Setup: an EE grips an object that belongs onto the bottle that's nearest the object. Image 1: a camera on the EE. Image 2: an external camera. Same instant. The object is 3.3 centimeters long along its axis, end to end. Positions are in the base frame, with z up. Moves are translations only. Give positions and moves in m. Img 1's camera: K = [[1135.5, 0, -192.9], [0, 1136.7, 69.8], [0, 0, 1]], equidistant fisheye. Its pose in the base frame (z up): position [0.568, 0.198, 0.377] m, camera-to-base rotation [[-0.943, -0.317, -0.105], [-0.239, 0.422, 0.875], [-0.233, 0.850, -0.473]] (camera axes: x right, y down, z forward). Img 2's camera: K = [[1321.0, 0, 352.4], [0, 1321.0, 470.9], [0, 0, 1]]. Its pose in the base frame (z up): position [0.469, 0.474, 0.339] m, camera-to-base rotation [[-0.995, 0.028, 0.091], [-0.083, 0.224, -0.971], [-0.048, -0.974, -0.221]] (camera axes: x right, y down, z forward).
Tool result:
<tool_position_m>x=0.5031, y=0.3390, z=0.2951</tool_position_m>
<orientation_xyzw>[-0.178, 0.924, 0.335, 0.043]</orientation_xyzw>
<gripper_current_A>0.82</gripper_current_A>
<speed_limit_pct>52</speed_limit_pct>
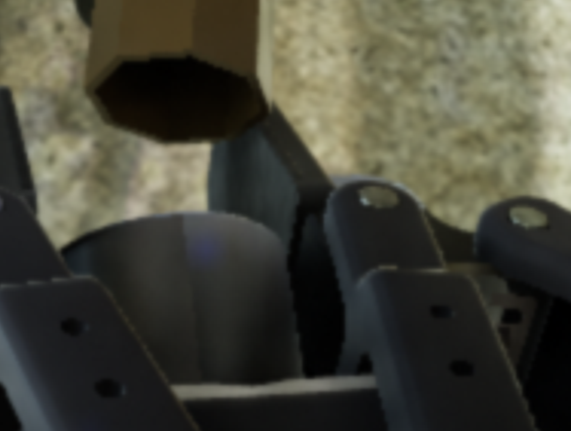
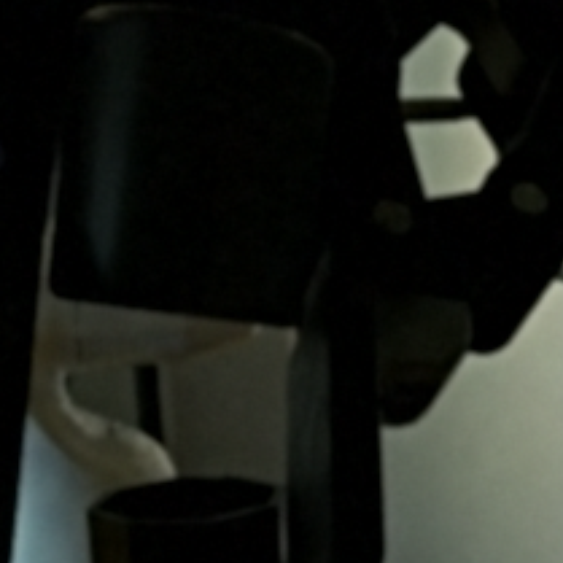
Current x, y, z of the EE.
x=0.5031, y=0.3390, z=0.2951
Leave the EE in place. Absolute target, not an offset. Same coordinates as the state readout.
x=0.5031, y=0.3390, z=0.2951
